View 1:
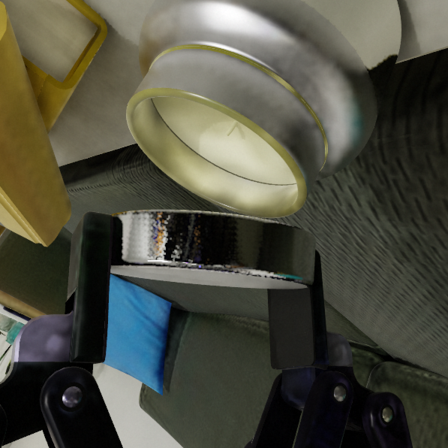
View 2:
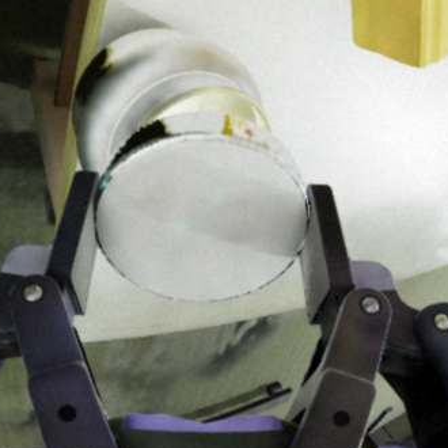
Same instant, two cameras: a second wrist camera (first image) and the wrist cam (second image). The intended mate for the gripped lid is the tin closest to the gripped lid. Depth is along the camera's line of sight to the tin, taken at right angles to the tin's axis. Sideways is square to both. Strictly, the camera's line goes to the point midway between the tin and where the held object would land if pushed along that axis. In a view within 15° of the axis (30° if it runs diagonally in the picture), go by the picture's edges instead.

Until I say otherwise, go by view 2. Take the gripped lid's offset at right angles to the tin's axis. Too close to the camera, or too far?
Too close.

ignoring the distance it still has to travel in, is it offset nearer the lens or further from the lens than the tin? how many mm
nearer the lens, 5.4 mm

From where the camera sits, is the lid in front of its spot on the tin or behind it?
in front

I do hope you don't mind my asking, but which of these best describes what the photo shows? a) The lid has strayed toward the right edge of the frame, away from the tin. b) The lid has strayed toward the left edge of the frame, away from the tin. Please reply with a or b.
b

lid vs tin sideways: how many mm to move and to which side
7.9 mm, right

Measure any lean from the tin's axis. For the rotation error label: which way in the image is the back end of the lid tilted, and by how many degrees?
Left, 20.6°
